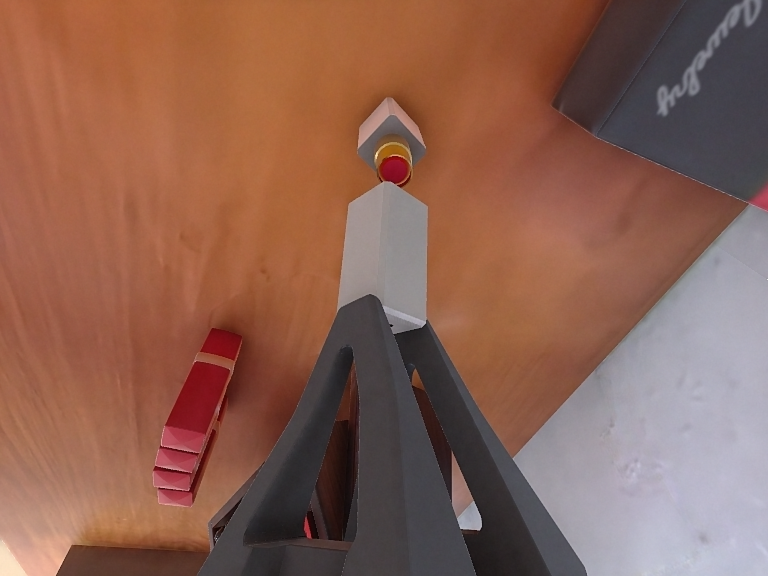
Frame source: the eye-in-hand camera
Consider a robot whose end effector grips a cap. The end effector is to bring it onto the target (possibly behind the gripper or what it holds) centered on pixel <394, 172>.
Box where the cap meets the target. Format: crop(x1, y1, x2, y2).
crop(270, 110, 520, 360)
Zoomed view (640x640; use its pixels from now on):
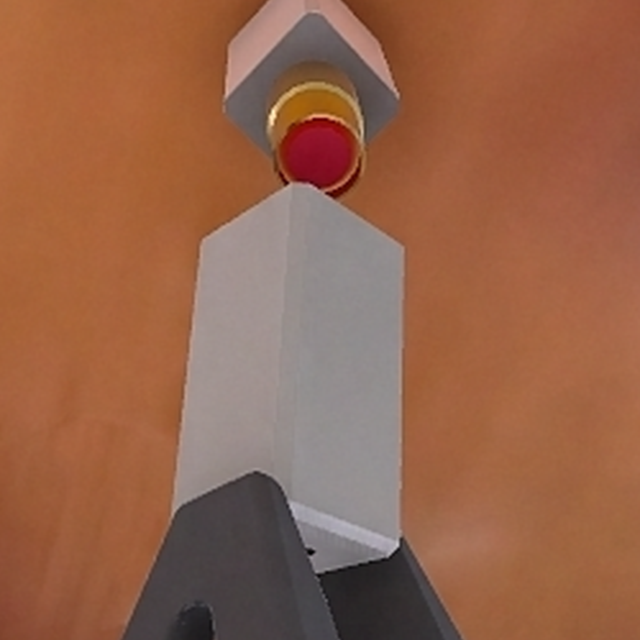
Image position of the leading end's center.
(302, 248)
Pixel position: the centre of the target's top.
(319, 160)
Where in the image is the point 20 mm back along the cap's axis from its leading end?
(294, 376)
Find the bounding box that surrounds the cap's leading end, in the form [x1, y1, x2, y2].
[193, 177, 411, 306]
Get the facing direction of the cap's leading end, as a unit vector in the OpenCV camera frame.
[0.06, -0.92, 0.39]
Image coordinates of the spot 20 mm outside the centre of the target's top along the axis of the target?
(327, 219)
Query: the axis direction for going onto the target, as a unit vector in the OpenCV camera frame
[-0.03, -0.60, 0.80]
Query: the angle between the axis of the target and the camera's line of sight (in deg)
21
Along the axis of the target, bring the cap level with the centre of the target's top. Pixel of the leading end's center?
(300, 221)
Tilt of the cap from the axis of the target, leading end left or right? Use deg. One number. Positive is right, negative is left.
8
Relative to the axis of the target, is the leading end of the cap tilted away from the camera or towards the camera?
towards
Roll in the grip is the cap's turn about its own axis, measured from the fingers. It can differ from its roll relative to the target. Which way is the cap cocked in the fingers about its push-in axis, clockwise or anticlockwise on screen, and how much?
anticlockwise, 3°
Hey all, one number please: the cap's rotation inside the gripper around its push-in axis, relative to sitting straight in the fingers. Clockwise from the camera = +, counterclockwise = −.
-3°
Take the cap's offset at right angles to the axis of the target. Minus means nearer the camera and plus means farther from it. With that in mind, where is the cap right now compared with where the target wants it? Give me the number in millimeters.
+8.7 mm
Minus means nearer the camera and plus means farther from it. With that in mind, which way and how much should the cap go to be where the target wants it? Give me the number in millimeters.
-8.7 mm
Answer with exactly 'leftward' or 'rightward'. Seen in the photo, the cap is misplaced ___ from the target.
leftward
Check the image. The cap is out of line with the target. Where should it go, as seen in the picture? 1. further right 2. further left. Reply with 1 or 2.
1
